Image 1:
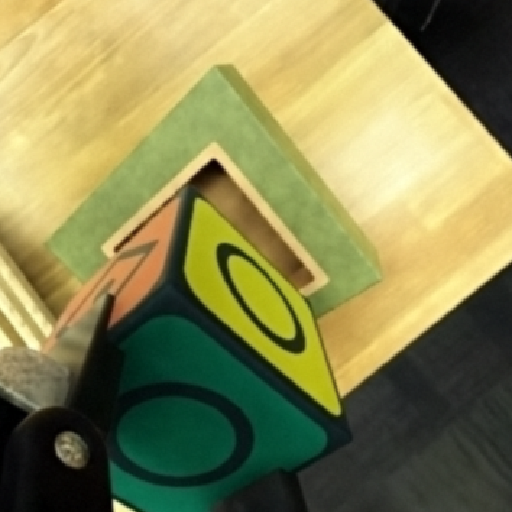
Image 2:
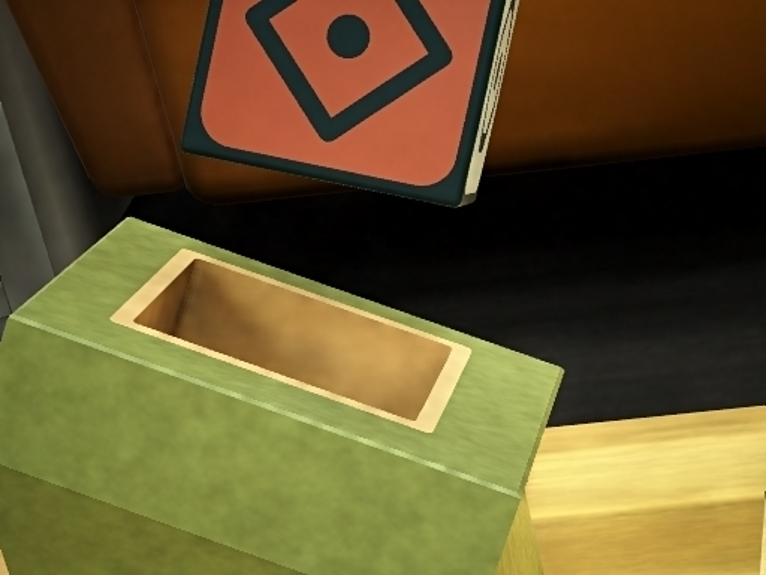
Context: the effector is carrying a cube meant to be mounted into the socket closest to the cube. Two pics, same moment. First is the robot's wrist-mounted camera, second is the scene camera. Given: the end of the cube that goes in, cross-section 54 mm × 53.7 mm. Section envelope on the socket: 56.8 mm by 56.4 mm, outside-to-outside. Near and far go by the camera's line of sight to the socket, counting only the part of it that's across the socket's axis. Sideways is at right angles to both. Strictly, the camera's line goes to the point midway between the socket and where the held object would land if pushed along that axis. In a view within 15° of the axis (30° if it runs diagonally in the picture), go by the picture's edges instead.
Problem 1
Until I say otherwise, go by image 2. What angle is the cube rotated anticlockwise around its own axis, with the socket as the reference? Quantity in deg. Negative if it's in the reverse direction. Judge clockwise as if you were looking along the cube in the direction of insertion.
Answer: 1
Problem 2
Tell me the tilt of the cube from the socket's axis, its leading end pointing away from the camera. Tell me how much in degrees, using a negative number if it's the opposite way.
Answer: -12
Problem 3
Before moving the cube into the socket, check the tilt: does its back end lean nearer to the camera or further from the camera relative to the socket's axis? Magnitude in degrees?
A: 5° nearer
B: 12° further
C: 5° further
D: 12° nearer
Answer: B
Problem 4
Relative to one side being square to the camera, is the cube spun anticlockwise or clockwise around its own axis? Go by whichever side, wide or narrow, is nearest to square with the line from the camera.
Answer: clockwise
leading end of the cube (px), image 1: [192, 299]
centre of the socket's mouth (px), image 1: [210, 264]
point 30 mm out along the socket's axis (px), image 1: [187, 301]
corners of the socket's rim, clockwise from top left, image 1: [111, 249], [213, 156], [316, 279], [207, 349]
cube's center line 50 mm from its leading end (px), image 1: [178, 423]
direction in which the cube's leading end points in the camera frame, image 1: [-0.01, -0.51, 0.86]
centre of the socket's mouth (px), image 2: [300, 335]
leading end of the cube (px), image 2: [333, 179]
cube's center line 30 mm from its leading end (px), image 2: [363, 26]
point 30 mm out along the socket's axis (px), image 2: [345, 193]
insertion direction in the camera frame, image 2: [-0.30, 0.92, 0.26]
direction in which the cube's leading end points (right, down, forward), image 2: [-0.20, 0.98, 0.06]
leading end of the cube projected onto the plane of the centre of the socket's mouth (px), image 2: [285, 330]
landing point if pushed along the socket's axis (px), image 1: [216, 259]
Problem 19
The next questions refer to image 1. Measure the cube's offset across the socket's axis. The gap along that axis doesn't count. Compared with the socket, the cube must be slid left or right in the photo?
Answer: Left
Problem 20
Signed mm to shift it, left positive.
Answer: 1 mm
